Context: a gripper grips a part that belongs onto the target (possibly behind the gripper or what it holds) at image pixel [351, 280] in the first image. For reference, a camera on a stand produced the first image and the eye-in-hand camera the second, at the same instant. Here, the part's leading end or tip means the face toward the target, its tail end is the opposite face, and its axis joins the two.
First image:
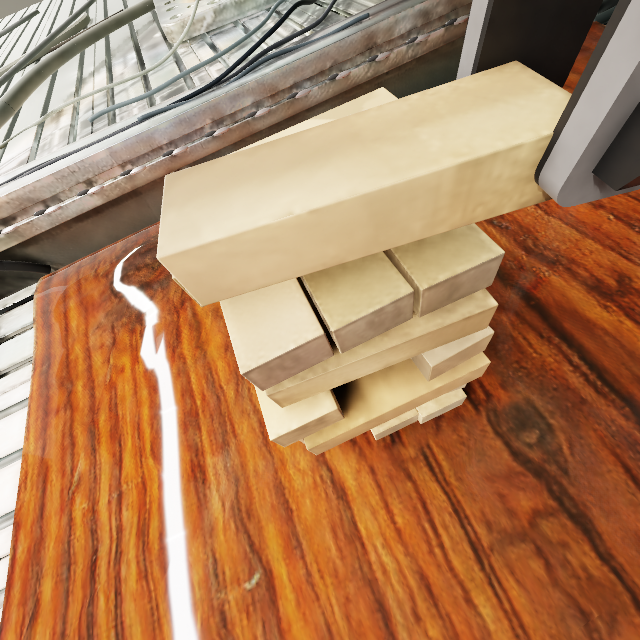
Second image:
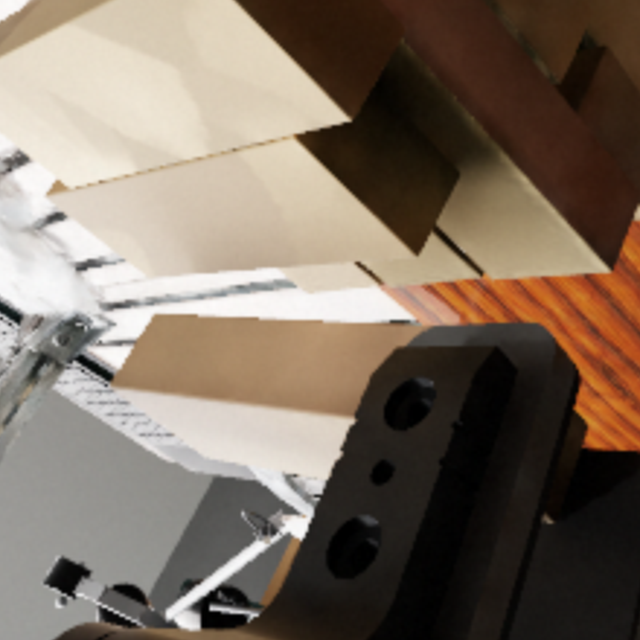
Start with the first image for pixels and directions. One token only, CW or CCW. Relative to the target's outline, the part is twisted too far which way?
CW
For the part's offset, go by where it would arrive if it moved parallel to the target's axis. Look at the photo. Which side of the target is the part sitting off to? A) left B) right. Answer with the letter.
B
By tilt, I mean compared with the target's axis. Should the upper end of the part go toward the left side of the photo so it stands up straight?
Yes
